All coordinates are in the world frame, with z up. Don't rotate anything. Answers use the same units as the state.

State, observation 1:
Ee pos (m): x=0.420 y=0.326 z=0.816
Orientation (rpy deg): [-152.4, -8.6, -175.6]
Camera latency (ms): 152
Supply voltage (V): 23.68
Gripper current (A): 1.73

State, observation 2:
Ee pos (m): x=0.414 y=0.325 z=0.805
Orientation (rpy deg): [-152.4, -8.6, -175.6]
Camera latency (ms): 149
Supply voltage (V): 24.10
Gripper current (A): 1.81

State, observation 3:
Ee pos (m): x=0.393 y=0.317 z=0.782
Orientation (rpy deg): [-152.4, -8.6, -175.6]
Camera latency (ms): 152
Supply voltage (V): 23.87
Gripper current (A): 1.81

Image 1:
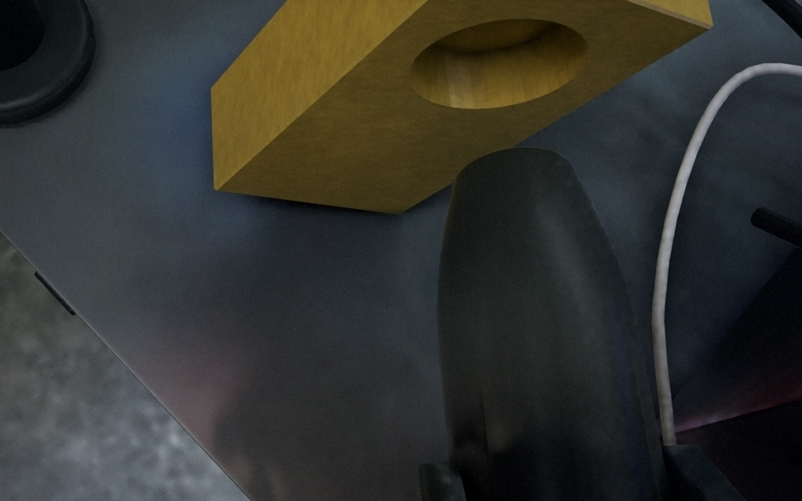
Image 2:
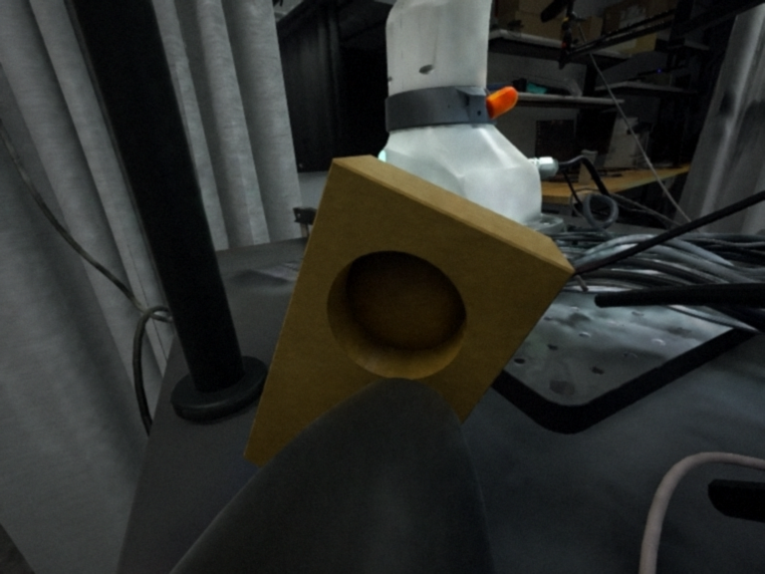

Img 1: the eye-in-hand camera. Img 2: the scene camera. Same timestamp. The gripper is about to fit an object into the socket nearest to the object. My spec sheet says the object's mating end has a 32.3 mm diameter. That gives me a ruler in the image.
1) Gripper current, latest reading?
1.81 A
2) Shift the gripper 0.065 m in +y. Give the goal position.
x=0.393 y=0.382 z=0.782
